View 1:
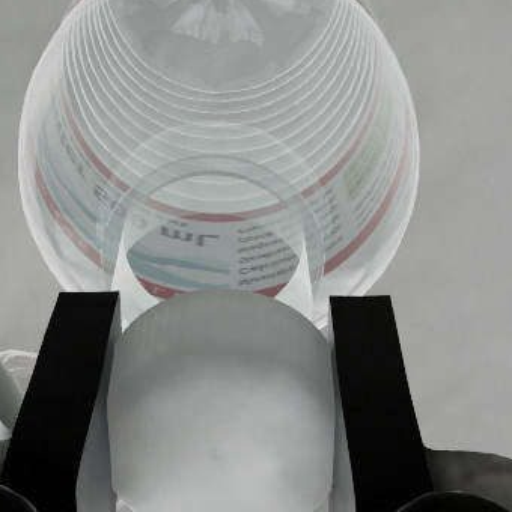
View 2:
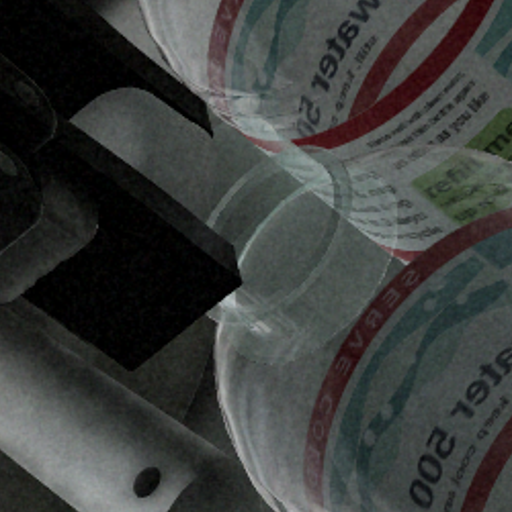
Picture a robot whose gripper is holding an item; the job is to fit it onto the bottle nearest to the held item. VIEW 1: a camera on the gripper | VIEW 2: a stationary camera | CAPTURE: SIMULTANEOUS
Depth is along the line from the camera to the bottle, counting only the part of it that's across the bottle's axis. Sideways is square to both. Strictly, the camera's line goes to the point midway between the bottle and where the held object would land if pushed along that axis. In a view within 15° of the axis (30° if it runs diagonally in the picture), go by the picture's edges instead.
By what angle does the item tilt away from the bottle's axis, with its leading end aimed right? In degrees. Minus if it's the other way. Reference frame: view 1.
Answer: 1

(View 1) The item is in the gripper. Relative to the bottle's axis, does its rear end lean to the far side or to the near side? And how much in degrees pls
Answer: 2 deg to the far side

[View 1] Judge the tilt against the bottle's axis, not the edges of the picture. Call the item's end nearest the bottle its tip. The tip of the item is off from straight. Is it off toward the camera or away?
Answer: toward

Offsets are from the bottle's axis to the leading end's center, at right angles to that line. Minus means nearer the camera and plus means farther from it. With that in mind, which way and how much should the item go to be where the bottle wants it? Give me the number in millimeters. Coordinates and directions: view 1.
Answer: -8 mm

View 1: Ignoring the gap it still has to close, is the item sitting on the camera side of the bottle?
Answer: No
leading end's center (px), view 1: (222, 390)
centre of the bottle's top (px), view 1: (212, 263)
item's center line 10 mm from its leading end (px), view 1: (220, 444)
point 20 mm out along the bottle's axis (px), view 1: (210, 343)
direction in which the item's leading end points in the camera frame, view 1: [0.05, -0.46, 0.88]
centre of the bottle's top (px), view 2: (266, 231)
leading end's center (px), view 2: (143, 210)
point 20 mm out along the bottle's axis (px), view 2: (171, 157)
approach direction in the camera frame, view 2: [0.65, 0.50, 0.57]
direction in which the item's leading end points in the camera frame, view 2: [0.68, 0.49, 0.54]
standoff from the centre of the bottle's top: 17 mm
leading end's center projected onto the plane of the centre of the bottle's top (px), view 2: (223, 271)
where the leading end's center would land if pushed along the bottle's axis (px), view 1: (222, 320)

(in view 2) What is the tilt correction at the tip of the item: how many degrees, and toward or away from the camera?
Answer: 2° away from the camera
